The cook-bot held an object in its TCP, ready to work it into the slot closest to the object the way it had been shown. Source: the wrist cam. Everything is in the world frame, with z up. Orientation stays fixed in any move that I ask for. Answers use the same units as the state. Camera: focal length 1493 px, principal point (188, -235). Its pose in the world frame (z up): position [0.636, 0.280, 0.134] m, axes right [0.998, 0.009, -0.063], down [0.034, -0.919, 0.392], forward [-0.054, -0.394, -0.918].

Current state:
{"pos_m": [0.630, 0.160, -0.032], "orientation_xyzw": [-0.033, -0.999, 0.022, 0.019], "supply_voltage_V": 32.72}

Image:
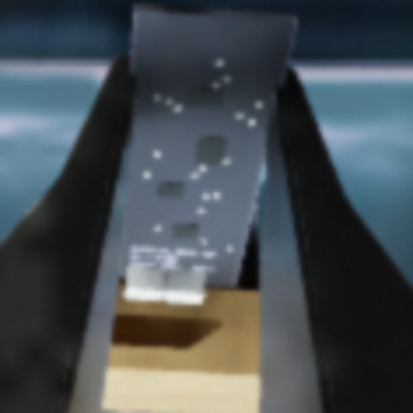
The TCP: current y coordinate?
0.160 m

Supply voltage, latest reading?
32.72 V

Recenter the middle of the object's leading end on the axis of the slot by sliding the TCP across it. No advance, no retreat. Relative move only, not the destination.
[-0.003, -0.001, 0.002]
